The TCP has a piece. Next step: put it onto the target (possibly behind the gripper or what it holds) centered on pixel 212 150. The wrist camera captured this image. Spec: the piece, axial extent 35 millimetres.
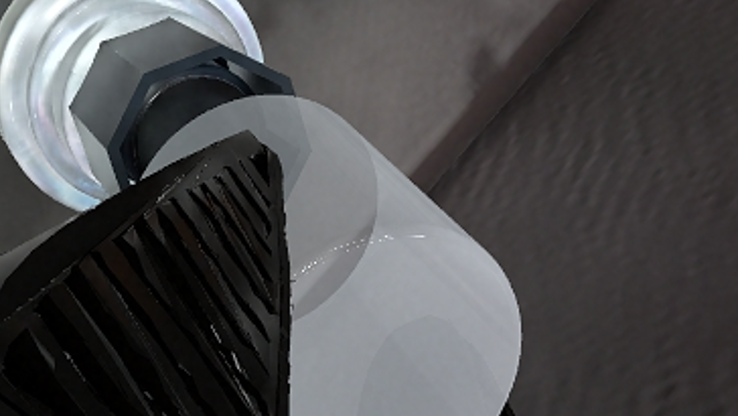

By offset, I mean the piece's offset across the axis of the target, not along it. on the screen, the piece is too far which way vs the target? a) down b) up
a
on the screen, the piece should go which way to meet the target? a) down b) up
b
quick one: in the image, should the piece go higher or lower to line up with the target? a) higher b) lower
a
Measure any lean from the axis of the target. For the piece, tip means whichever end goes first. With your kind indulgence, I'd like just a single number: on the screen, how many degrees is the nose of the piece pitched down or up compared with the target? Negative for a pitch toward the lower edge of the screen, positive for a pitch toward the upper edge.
+8.2°
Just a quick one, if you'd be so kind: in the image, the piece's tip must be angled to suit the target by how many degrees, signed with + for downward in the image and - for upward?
+8.2°
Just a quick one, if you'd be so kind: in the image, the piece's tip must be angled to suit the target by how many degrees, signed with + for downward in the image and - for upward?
+8.2°
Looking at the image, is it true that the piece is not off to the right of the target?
No
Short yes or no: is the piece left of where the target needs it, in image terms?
No
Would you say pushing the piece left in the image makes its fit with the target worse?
No
